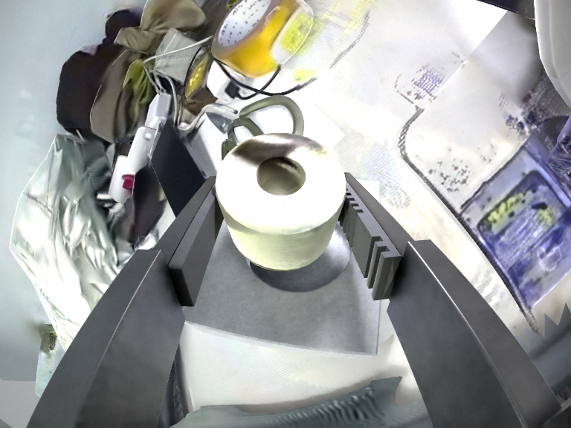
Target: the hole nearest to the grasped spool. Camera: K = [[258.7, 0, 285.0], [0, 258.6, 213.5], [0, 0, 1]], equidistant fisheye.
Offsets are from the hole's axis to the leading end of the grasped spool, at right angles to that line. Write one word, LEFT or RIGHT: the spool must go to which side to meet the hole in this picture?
RIGHT

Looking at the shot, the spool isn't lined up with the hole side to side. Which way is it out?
Left

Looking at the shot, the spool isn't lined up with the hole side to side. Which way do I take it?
Right

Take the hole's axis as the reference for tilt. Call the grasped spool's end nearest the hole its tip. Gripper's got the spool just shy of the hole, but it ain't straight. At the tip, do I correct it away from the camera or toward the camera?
Toward

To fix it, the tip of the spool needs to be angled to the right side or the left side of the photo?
It needs to be angled to the right side.

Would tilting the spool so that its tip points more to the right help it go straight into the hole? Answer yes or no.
yes

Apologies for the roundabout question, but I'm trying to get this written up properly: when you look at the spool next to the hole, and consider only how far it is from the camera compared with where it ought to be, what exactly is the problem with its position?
It's too far from the camera
